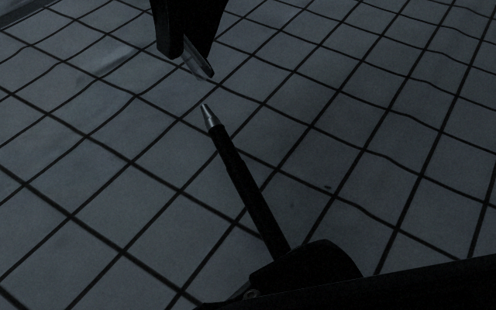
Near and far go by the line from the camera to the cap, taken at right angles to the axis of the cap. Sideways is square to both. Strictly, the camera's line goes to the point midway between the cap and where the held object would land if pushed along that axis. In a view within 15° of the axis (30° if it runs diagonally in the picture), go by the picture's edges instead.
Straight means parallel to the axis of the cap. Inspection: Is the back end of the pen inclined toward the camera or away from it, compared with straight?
The back end is inclined 11.7° away from the camera.
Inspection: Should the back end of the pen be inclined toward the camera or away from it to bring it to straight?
The back end should be inclined 11.7° toward the camera.
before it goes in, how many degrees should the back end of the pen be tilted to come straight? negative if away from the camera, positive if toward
+11.7°
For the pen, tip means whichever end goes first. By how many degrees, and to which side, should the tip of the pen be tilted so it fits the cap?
6.3° to the left
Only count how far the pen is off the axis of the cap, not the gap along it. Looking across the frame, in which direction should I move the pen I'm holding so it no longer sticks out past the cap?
To the right.
